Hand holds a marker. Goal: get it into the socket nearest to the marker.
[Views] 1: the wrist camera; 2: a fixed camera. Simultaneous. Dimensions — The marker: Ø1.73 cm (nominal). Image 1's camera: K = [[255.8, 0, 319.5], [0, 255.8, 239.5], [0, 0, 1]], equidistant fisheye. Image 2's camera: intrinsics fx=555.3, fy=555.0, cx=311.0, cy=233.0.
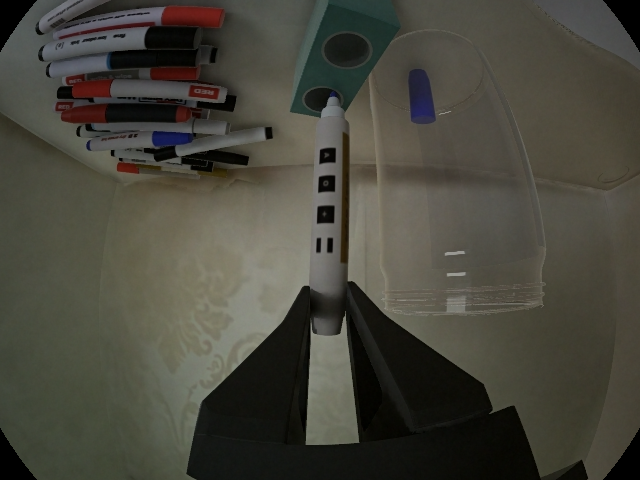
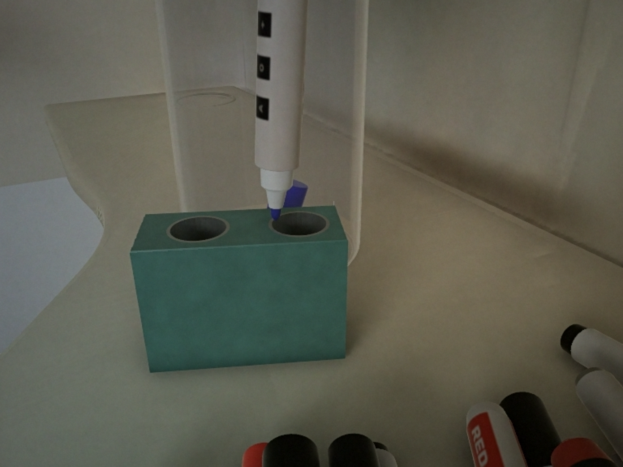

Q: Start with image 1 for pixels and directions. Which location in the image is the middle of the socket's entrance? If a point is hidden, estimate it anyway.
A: (322, 100)
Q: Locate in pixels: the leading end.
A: (333, 92)
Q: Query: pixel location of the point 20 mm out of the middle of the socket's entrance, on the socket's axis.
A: (321, 126)
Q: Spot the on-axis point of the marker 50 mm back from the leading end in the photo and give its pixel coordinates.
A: (331, 170)
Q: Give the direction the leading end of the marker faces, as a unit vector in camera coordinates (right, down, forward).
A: [0.04, -0.99, 0.14]
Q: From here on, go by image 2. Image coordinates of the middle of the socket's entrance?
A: (299, 223)
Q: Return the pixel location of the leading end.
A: (275, 220)
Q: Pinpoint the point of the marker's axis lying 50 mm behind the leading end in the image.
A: (279, 94)
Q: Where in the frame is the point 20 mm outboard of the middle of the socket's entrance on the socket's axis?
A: (298, 175)
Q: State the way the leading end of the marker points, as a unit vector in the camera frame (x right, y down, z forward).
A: [-0.06, 0.91, 0.42]
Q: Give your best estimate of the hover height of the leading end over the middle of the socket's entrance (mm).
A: 0 mm
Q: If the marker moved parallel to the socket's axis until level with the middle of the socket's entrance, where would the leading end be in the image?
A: (275, 220)
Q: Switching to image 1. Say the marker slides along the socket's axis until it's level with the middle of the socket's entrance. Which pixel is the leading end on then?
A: (333, 91)
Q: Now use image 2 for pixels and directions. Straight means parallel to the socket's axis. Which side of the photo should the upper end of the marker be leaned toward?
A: The left.
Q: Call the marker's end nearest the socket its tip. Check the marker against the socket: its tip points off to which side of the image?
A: Left
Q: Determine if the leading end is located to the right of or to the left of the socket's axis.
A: Left
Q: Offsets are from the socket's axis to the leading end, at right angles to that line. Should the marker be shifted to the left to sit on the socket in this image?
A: No
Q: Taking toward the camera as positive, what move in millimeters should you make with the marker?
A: 3 mm
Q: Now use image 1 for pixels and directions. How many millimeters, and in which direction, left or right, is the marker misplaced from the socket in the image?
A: 6 mm, right
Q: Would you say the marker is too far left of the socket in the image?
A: No
